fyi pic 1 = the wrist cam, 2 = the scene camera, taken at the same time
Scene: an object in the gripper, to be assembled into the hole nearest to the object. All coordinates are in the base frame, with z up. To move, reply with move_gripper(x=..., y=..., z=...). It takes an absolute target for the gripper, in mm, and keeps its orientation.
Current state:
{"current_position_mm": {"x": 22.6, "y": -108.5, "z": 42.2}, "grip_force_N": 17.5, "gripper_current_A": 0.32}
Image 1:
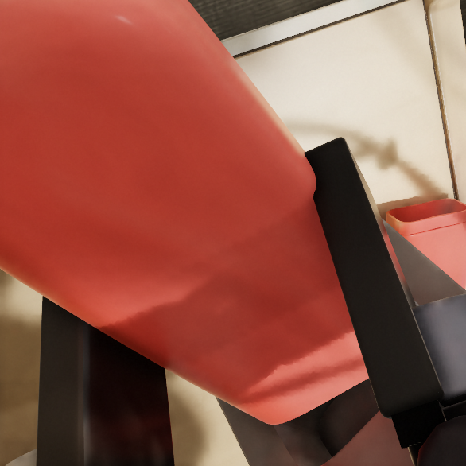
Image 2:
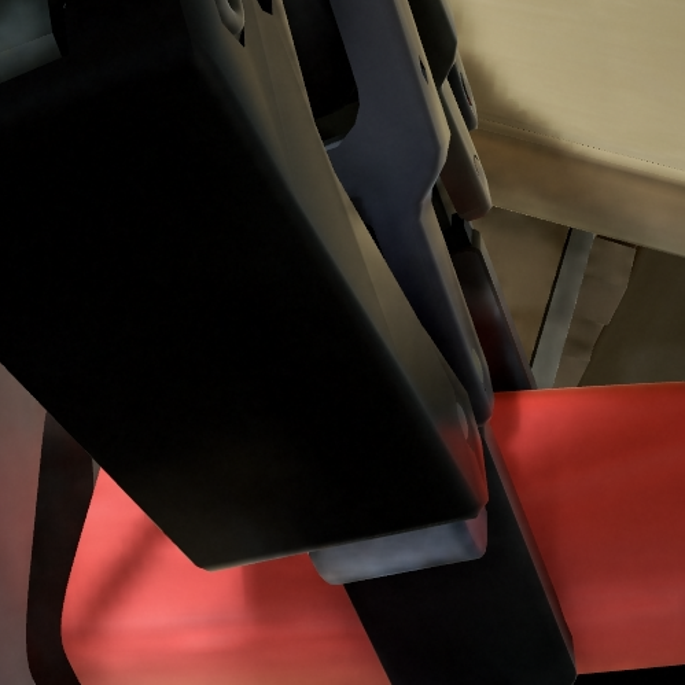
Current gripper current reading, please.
0.32 A
